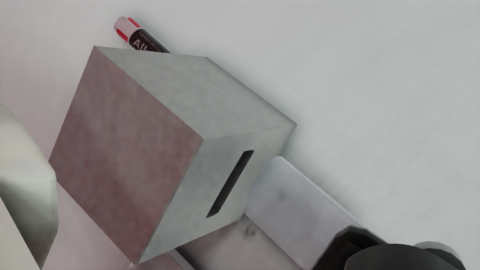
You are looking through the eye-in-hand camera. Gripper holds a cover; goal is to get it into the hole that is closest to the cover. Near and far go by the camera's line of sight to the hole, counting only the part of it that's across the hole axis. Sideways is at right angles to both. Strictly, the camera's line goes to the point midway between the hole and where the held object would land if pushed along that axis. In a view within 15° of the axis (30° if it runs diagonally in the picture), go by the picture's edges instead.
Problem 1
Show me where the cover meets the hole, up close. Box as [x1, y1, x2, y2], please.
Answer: [180, 50, 380, 250]
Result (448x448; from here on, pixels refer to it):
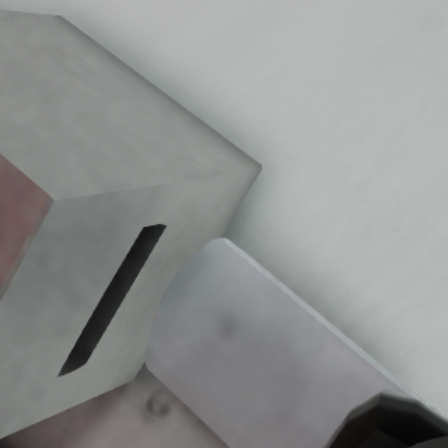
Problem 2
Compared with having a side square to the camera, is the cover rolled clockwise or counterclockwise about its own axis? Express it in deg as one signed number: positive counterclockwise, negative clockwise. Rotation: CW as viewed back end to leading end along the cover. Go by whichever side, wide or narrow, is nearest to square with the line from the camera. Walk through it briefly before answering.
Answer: Across its leading end, its midline runs from [144, 336] to [196, 242]
Square to the camera, that would run from [130, 336] to [209, 245]
So it's rolled about 29° counterclockwise
Answer: 29
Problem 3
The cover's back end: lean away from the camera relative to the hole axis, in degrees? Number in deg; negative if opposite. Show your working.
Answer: If it were straight, the cover would be seen about 72° from end-on
It's seen about 68° from end-on
Its back end leans 72 - 68 = 4° toward the camera, so its leading end points away from the camera
Answer: -4
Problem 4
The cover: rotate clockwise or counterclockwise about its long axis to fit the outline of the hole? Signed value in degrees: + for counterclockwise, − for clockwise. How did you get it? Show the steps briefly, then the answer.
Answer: Across its leading end, its midline runs from [144, 336] to [196, 242]
Matched to the hole, that would run from [143, 337] to [198, 242]
So it's rolled about 3° counterclockwise
Answer: -3
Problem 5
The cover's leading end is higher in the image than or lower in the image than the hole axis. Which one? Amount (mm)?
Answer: higher, 7.1 mm
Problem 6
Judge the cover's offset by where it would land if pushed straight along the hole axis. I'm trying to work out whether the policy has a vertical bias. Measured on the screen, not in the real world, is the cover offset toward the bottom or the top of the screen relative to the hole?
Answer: Top
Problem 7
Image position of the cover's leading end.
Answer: [170, 290]
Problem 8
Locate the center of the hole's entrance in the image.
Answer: [111, 301]
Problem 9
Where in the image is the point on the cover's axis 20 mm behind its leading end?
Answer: [267, 375]
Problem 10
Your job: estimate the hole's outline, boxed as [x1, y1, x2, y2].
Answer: [54, 221, 169, 378]
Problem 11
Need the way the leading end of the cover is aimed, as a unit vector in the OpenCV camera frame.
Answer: [-0.68, -0.57, 0.46]
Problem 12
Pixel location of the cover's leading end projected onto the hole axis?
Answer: [140, 326]
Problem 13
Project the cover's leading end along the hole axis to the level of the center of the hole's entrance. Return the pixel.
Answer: [140, 265]
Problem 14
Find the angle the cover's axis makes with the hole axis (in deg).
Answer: 4 degrees
